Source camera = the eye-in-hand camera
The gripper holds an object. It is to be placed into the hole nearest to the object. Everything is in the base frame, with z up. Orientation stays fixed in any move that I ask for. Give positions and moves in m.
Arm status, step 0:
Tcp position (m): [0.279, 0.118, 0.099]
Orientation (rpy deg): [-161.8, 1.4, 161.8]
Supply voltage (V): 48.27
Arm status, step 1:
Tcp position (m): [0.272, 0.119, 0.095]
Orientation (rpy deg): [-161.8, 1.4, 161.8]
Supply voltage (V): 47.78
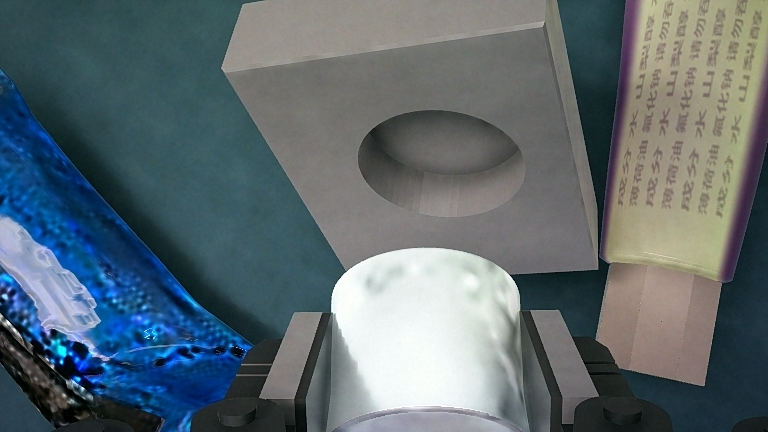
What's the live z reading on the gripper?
0.095 m
